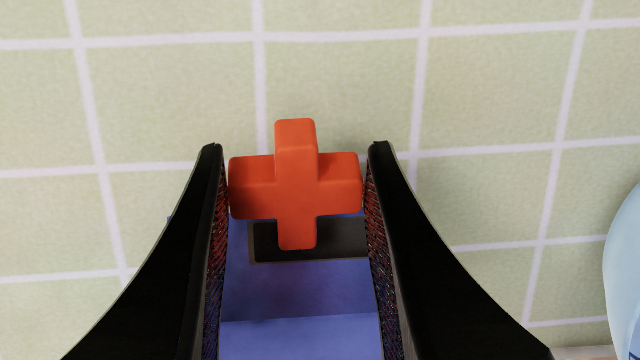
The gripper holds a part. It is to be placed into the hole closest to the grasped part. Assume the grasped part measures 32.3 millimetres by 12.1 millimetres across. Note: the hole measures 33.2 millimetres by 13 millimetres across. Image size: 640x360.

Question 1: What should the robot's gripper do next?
Tilt the part's tail end 2° right and 8° to the near side, pivoting on its leading end. Shift the part 5.5 mm right. Then guide it straight in.
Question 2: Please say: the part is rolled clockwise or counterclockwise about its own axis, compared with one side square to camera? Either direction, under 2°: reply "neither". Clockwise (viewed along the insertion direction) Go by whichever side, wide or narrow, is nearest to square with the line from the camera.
counterclockwise
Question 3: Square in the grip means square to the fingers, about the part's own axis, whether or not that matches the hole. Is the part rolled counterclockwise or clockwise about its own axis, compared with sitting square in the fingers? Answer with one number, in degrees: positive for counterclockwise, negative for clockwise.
2
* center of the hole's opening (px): (317, 239)
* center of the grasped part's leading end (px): (296, 234)
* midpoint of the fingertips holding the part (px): (295, 176)
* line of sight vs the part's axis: 46°
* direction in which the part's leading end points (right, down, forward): [-0.02, 0.77, 0.64]
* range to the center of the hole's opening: 18.4 cm
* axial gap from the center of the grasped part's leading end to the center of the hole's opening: 1.4 mm
